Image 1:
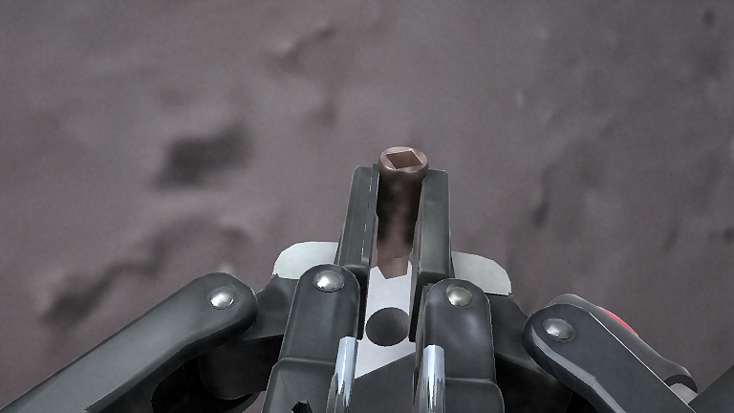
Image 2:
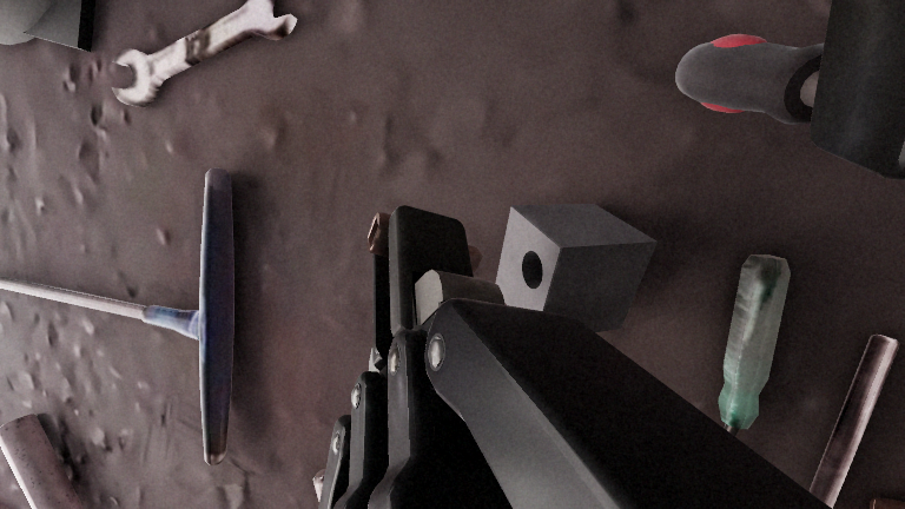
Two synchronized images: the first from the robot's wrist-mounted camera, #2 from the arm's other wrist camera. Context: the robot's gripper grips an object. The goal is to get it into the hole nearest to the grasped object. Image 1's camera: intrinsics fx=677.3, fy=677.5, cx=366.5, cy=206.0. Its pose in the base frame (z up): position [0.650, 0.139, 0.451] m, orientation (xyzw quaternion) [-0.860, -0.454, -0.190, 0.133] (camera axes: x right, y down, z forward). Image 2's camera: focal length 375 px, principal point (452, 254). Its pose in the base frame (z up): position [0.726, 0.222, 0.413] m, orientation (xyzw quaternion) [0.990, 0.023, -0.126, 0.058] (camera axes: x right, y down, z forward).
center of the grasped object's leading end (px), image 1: (391, 270)
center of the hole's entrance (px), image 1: (388, 326)
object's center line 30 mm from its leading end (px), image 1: (402, 173)
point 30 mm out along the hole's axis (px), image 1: (366, 258)
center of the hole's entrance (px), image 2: (531, 269)
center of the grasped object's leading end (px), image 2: (476, 259)
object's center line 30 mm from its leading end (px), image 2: (386, 235)
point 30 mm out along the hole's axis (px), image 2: (449, 276)
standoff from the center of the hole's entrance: 21.4 mm
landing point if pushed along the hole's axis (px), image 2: (534, 255)
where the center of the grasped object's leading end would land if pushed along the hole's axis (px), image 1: (405, 317)
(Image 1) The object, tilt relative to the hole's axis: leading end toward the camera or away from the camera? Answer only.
toward
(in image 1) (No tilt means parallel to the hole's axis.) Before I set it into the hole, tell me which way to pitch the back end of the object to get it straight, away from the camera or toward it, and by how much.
Toward the camera by 7°
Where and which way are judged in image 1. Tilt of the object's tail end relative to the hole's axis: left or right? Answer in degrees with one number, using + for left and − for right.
-17
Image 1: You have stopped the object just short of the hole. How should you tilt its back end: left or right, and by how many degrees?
Left, 17°
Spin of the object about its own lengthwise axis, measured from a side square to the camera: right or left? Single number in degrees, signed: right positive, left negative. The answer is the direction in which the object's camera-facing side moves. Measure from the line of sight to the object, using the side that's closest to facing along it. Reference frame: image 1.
27
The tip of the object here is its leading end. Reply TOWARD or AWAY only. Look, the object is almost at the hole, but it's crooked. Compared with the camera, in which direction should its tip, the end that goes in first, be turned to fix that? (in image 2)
TOWARD
